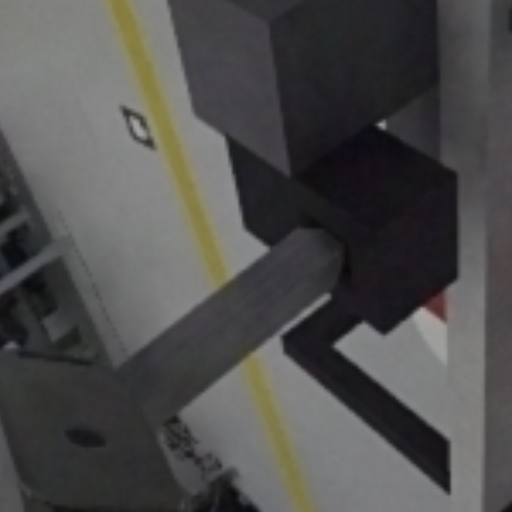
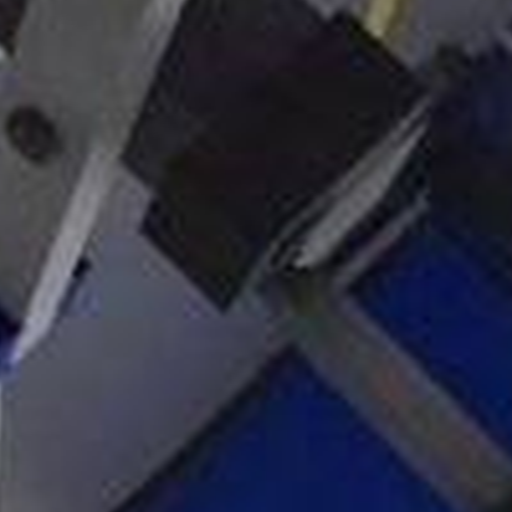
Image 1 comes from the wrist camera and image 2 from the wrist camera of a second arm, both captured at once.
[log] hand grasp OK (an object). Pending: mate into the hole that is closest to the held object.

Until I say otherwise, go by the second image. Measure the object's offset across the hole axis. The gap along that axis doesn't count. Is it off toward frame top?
No
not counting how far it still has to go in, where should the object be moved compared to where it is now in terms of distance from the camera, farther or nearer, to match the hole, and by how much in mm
nearer, 4.5 mm
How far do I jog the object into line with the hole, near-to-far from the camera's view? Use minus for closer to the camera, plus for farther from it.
-4.5 mm
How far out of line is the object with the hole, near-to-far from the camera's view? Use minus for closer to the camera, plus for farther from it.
+4.5 mm
